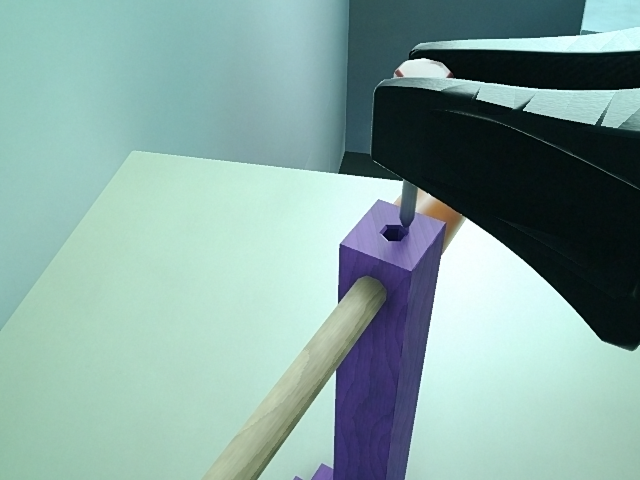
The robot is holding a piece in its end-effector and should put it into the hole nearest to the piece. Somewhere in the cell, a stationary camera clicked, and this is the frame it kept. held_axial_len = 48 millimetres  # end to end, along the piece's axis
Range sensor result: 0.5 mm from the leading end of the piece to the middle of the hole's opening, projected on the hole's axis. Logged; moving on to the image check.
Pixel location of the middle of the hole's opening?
(393, 232)
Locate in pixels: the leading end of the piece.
(405, 225)
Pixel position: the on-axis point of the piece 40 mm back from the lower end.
(420, 100)
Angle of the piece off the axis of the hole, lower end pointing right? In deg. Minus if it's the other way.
0
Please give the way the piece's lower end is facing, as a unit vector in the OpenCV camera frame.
[-0.01, 0.75, 0.66]
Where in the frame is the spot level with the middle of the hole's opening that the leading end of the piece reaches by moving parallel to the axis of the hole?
(405, 227)
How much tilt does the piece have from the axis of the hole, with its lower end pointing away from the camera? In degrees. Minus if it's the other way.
0
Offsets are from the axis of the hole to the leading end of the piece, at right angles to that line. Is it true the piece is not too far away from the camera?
No
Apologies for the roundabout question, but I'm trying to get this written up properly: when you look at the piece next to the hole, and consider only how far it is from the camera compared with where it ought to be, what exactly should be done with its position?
Move it closer to the camera
